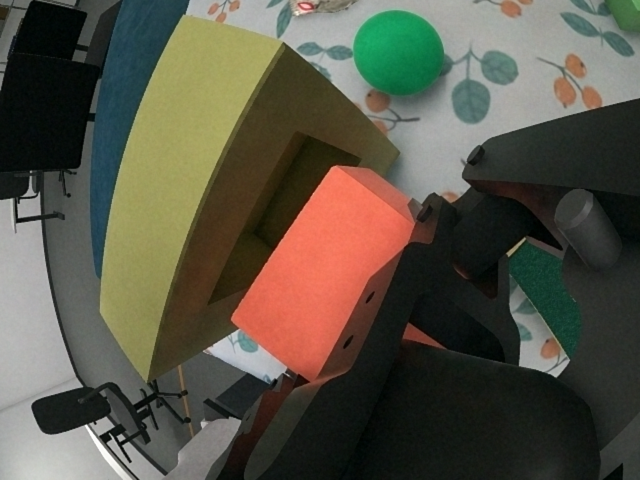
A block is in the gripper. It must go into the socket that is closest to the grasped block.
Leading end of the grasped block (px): [307, 233]
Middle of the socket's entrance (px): [293, 222]
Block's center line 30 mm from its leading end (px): [361, 277]
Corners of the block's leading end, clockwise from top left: [333, 163], [368, 167], [294, 266], [228, 319]
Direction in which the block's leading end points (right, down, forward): [-0.77, -0.63, 0.10]
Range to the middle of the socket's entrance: 11.8 cm
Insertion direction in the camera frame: [-0.75, -0.61, 0.24]
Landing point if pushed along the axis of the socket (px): [296, 224]
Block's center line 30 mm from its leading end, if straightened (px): [361, 277]
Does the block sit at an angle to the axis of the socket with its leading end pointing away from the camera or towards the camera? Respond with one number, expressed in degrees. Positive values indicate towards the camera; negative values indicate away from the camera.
8
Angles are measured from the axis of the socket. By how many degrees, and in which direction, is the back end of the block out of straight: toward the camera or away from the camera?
8°, away from the camera
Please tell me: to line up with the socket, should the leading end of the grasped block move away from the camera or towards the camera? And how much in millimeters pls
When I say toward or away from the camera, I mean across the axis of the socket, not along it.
Towards, 4 mm
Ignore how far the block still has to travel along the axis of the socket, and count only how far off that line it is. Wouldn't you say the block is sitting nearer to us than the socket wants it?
No
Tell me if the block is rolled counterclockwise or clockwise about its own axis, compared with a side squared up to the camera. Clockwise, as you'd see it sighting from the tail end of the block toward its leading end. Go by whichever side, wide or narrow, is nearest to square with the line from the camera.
Counterclockwise
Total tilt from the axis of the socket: 8°
